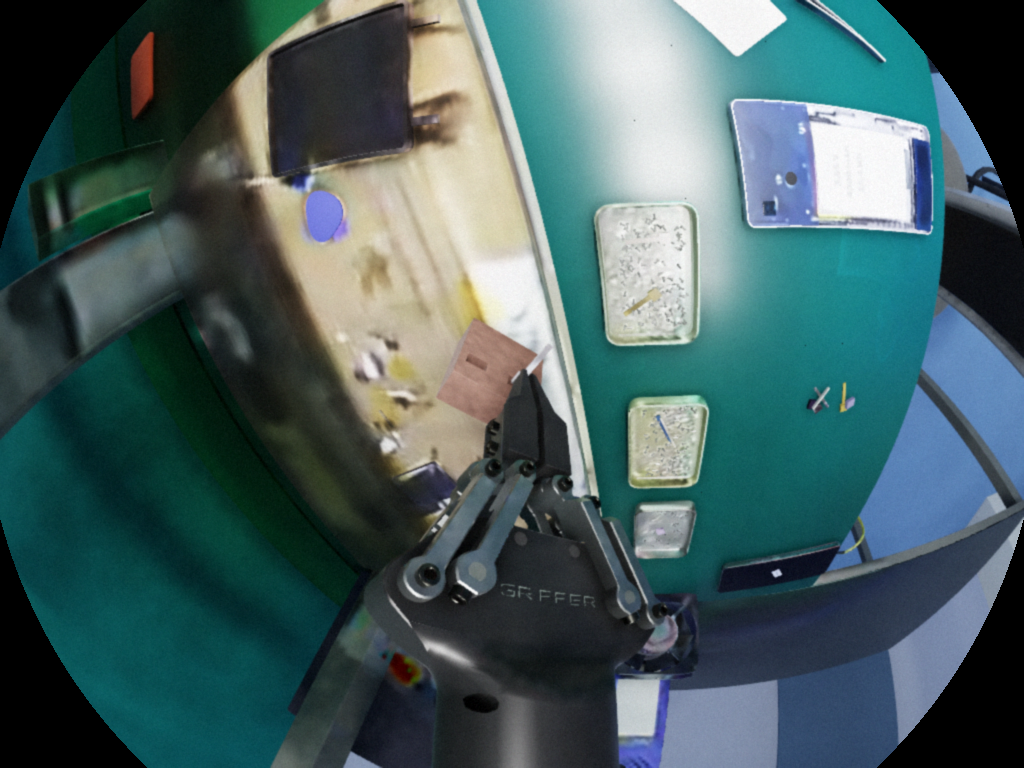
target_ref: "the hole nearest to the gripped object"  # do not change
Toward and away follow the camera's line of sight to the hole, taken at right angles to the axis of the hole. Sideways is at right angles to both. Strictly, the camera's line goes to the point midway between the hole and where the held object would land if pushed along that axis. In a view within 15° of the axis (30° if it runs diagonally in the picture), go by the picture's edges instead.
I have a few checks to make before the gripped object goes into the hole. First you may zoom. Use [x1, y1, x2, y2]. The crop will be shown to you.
[480, 340, 580, 440]
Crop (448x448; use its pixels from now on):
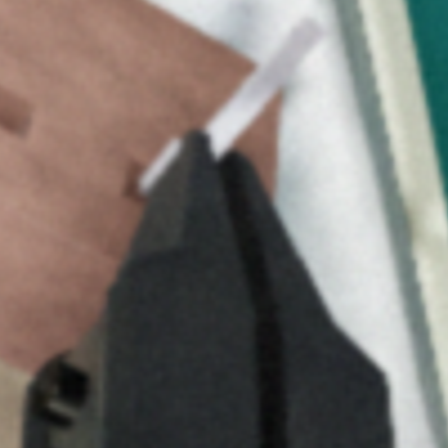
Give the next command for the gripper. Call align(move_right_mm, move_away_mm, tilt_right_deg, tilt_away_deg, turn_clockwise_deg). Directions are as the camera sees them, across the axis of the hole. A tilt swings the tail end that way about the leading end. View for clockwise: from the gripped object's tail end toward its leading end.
align(0.0, 5.4, -1, -2, 8)
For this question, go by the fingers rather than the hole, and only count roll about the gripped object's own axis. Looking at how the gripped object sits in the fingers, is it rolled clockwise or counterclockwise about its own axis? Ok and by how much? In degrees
Hard to tell from this view: probably between 6 degrees clockwise and 24 degrees counterclockwise. I'd look again from closer, or from another side.
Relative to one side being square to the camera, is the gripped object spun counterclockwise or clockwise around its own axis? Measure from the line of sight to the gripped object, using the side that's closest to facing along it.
Counterclockwise
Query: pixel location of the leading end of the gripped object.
(167, 198)
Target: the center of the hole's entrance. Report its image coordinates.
(167, 198)
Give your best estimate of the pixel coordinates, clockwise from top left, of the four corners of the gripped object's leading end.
(140, 178), (193, 203), (194, 218), (141, 194)
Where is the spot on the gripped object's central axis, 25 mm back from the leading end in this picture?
(300, 46)
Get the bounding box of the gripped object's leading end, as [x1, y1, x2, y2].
[140, 178, 194, 218]
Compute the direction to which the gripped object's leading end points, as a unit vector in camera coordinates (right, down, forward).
[-0.54, 0.63, 0.56]
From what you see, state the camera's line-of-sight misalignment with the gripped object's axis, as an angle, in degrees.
56 degrees
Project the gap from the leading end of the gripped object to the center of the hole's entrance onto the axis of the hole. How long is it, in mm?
3.8 mm
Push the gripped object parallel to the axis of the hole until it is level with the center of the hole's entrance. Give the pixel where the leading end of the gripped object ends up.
(149, 219)
